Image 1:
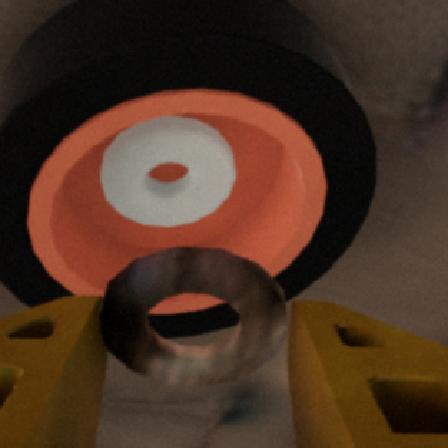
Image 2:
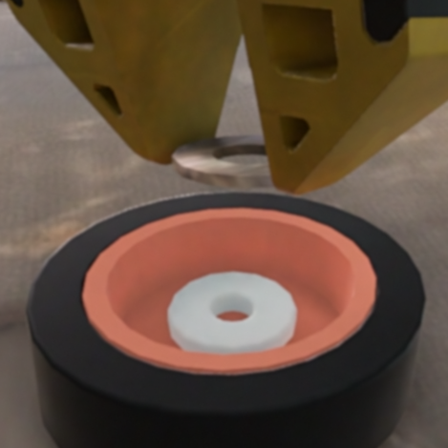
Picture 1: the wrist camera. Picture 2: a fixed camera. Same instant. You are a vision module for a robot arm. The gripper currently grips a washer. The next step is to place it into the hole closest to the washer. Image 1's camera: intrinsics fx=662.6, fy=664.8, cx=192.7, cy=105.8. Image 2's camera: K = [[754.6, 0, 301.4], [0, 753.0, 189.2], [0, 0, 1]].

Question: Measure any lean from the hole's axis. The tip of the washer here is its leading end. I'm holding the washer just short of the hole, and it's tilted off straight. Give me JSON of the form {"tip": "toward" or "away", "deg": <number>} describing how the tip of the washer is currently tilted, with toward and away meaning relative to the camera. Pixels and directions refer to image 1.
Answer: {"tip": "away", "deg": 6.7}
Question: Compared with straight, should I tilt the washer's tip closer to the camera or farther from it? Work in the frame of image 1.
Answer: Closer to the camera.
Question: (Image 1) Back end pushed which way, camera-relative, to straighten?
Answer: Away from the camera.
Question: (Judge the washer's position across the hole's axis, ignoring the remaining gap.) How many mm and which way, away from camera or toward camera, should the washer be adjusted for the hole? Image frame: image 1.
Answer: 3.5 mm away from the camera.
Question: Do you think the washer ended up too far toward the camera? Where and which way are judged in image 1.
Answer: Yes
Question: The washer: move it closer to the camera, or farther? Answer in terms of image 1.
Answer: Farther
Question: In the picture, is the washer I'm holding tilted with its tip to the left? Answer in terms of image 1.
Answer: No
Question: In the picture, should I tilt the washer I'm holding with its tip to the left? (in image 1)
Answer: Yes
